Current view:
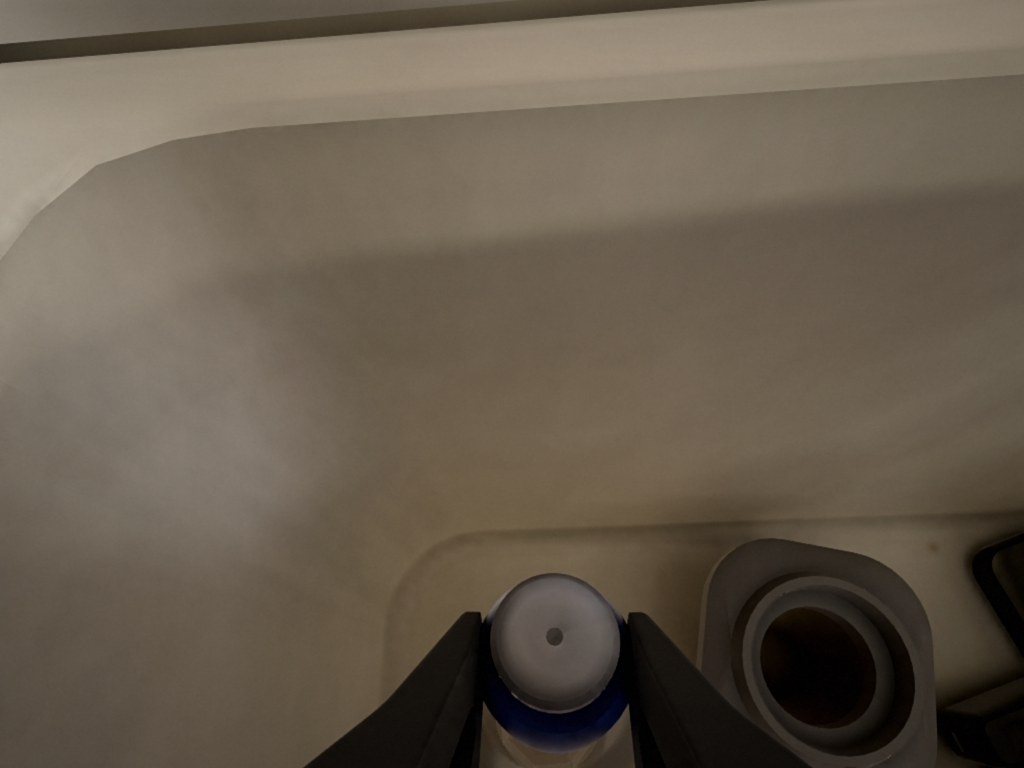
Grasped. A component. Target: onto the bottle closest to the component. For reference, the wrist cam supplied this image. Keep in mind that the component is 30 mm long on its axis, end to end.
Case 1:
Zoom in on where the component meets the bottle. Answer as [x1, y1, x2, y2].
[410, 468, 710, 768]
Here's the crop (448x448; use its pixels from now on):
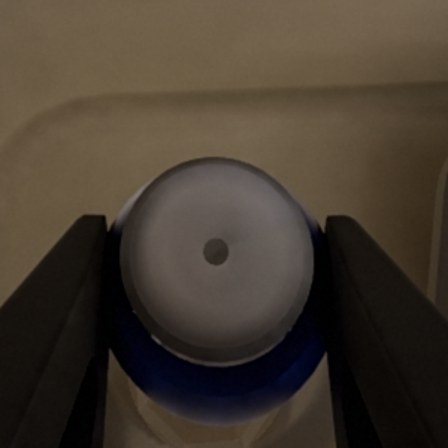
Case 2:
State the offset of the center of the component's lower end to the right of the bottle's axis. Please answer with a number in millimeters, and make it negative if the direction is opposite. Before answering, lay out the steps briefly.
Leading end at [216, 300], bottle at [206, 372]
Gap along the axis ≈ 23.0 mm
Pushed straight on, it lands at [216, 295]
Its miss has a component of 12.0 px right
Scale that way ≈ 7.06 px/mm
Offset = 12.0 / 7.06 = 1.7 mm
Answer: 1.7
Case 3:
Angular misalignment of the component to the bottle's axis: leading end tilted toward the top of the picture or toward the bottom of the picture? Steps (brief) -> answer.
Leading end at [216, 300]
30 mm back along its center line: [215, 251]
If it were straight, that would be at [216, 310]
The difference has a component of 58.6 px toward the top of the picture
At about 11.73 px/mm, that's 58.6 / 11.73 = 5.0 mm
Its rear end leans asin(5.0 / 30) = 10° that way, so its leading end points toward the bottom of the picture
Answer: down
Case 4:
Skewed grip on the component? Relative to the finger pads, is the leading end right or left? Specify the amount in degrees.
0°
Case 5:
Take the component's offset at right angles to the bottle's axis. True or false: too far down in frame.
False
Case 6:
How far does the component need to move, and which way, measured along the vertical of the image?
9.8 mm toward the bottom
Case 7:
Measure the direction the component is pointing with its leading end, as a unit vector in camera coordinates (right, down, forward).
[0.06, 0.53, 0.84]
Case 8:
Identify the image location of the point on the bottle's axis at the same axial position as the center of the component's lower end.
[204, 392]
